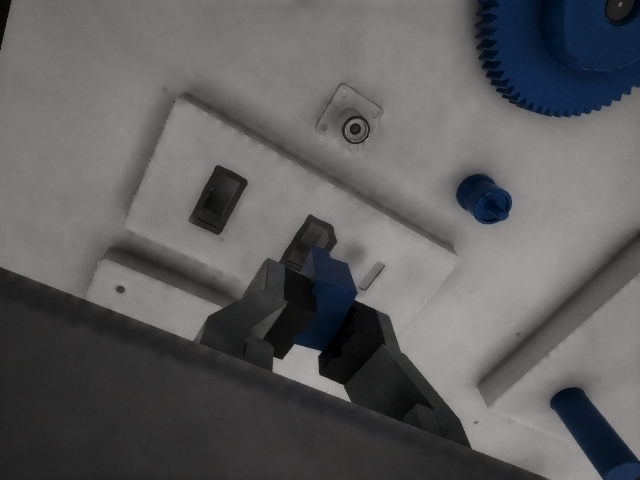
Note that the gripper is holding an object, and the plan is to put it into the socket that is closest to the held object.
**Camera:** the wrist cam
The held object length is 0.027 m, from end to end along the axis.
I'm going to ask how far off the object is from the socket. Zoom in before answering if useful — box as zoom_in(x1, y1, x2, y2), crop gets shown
zoom_in(230, 190, 410, 370)
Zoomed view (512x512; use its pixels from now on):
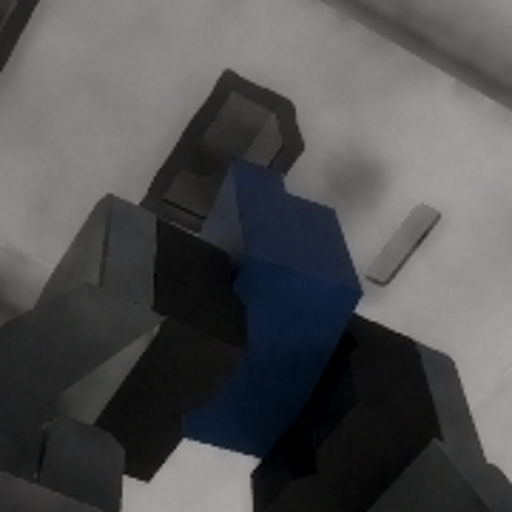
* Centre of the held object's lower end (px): (238, 227)
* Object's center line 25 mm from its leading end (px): (259, 351)
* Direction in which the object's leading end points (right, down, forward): [-0.10, -0.41, 0.91]
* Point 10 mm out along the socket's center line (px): (231, 202)
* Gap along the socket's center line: 16 mm
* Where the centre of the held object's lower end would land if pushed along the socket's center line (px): (232, 163)
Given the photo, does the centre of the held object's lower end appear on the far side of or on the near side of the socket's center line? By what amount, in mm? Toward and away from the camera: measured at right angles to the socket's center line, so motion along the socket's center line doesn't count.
0 mm
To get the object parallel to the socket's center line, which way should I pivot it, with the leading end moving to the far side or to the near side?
Near side
